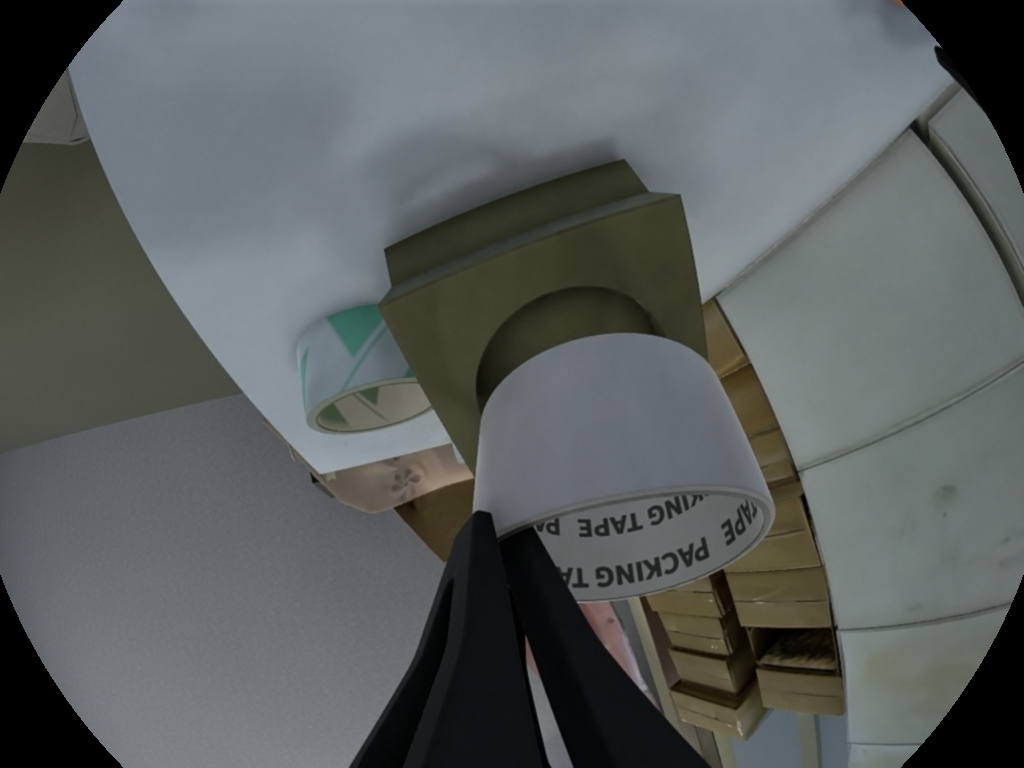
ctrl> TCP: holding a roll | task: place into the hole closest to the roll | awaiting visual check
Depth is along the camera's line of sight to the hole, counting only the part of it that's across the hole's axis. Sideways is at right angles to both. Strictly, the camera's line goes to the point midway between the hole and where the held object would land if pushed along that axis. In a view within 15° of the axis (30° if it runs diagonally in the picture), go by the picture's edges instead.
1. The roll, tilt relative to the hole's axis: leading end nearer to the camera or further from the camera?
nearer
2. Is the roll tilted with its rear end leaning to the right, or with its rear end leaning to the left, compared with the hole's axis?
left
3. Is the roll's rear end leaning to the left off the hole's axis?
yes
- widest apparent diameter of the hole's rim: 202 px
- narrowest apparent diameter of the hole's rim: 171 px
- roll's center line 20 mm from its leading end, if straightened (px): [624, 473]
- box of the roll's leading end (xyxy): [480, 332, 721, 495]
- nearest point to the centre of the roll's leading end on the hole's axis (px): [603, 435]
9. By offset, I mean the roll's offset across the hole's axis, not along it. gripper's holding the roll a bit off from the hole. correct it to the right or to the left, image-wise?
to the left
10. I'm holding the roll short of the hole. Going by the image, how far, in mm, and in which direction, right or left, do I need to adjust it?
0.7 mm, left
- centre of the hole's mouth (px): [579, 386]
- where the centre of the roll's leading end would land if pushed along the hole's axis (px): [580, 385]
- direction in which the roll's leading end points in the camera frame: [0.02, -0.69, 0.73]
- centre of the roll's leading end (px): [605, 433]
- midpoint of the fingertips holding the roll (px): [490, 525]
